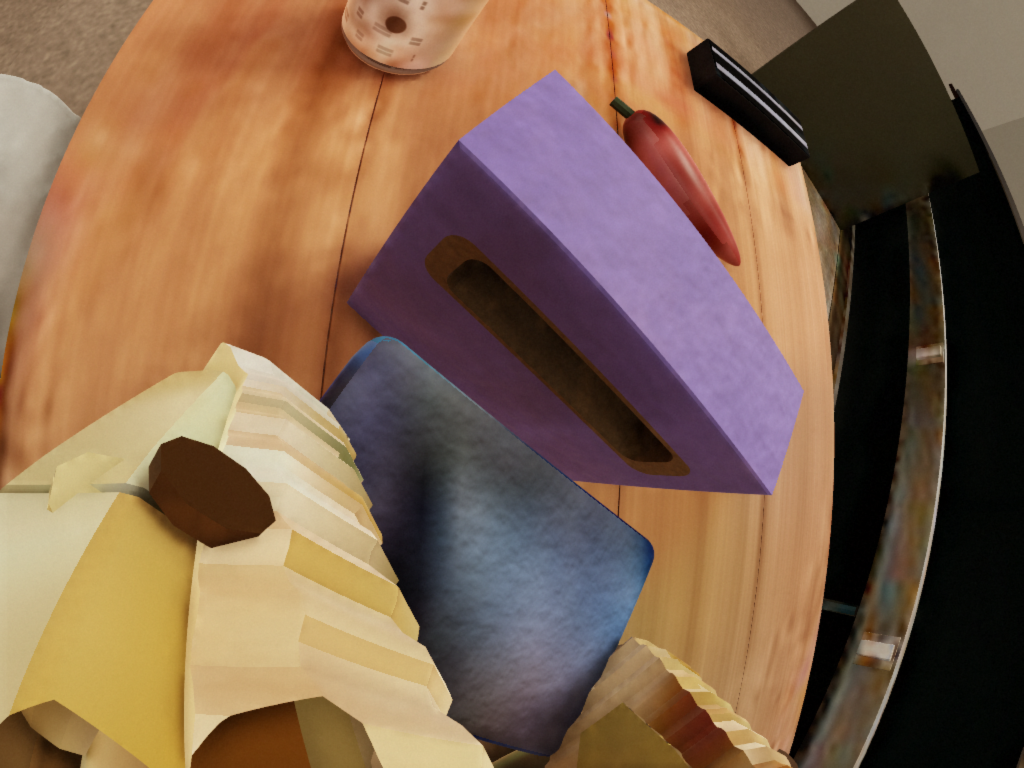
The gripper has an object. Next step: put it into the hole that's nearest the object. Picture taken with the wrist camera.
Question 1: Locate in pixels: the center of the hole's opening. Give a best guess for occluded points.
(566, 375)
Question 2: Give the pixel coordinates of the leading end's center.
(528, 457)
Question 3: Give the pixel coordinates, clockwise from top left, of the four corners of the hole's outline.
(440, 281), (475, 252), (679, 462), (628, 461)
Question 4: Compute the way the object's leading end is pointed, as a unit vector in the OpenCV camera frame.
[0.45, -0.77, 0.46]
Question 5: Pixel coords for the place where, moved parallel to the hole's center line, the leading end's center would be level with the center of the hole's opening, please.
(602, 338)
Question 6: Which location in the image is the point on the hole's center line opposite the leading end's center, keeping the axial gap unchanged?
(502, 474)
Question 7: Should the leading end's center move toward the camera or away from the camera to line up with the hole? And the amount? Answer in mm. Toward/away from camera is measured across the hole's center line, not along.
away, 25.5 mm
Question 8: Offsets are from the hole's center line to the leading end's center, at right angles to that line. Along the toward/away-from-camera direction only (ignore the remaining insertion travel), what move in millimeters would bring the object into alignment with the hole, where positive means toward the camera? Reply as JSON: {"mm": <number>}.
{"mm": -25.5}
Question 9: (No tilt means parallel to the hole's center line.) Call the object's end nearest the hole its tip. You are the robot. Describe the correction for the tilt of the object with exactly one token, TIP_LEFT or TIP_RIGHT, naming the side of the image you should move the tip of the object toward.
TIP_RIGHT
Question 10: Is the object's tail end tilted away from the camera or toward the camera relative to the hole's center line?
toward
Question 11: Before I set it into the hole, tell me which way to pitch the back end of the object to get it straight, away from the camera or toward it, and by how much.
Away from the camera by 4°
